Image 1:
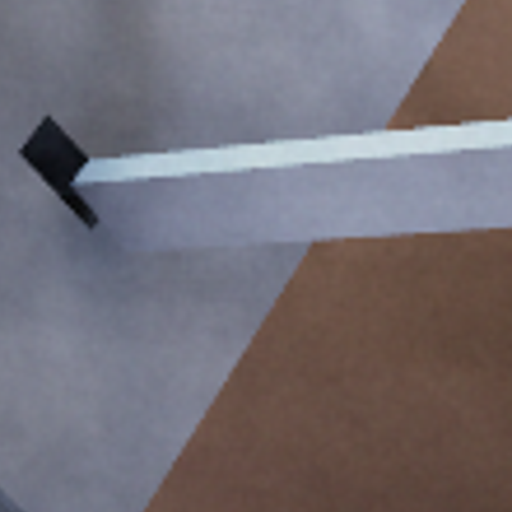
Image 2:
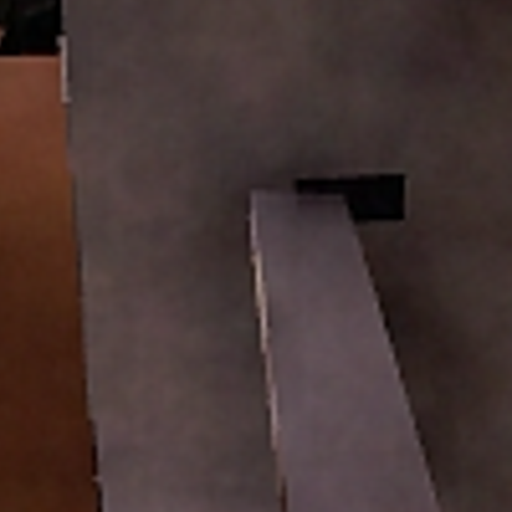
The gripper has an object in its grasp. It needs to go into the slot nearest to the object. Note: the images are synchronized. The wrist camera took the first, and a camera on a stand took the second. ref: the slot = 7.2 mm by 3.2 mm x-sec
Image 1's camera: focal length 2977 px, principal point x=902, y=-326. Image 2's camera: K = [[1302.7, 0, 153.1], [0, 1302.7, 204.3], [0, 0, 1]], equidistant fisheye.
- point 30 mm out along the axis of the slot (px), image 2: x=422, y=447
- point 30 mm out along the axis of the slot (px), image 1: x=413, y=134
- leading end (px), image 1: x=108, y=206
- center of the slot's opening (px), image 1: x=69, y=172
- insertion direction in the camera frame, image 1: [-0.80, 0.17, 0.58]
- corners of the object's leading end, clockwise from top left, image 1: x=89, y=160, x=145, y=228, x=127, y=252, x=70, y=184
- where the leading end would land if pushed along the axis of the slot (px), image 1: x=106, y=206
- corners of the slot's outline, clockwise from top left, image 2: x=294, y=178, x=405, y=174, x=404, y=220, x=295, y=224
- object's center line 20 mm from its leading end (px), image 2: x=325, y=346
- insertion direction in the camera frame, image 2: [0.03, -0.37, 0.93]
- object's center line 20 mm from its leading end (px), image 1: x=326, y=189
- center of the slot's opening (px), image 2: x=350, y=199
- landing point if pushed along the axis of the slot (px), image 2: x=296, y=205
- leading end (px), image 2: x=296, y=206
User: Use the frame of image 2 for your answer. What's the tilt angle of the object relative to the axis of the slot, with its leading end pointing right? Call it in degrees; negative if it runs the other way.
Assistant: 0
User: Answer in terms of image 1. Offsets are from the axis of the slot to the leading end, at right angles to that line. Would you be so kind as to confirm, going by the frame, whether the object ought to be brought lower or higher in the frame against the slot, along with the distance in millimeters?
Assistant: Higher, 2 mm
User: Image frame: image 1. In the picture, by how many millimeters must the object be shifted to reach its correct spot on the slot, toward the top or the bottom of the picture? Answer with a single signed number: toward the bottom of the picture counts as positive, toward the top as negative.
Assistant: -2 mm
